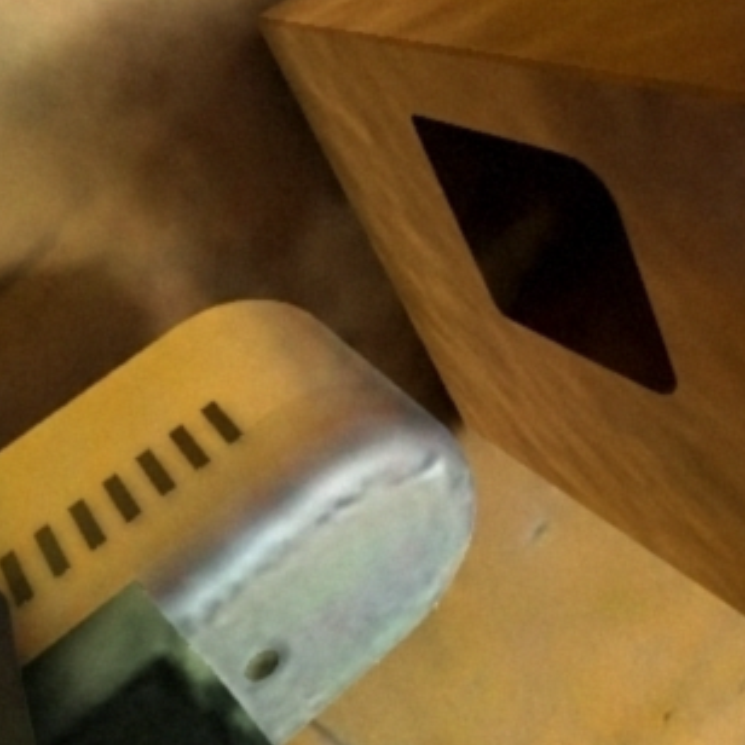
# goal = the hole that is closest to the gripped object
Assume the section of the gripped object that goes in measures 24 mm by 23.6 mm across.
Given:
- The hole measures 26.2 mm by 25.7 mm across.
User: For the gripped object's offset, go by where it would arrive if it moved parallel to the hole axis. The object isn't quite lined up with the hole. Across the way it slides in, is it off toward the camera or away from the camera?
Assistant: away
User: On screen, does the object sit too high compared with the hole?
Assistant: No
